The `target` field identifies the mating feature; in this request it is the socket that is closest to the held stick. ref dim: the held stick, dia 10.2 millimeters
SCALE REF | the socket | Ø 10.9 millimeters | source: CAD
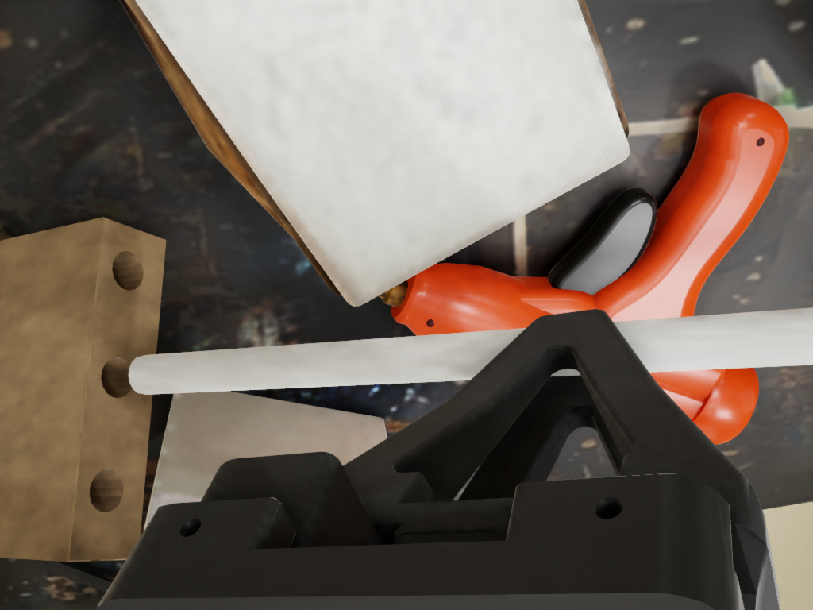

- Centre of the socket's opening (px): (117, 377)
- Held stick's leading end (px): (142, 375)
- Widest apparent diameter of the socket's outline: 41 px
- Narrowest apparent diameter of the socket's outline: 32 px
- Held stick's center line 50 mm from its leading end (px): (300, 365)
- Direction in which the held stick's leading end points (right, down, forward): [-0.89, 0.08, 0.45]
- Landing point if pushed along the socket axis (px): (117, 377)
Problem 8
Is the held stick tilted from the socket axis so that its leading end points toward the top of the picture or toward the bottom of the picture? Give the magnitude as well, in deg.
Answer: Up, 1°
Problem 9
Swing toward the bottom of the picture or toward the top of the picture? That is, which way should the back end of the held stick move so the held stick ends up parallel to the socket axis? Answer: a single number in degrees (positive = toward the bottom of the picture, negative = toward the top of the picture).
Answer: -1
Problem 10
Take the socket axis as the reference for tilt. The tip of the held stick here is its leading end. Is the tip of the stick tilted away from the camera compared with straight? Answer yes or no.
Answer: no
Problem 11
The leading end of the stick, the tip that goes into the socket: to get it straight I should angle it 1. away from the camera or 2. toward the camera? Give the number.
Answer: 1
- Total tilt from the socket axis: 4°
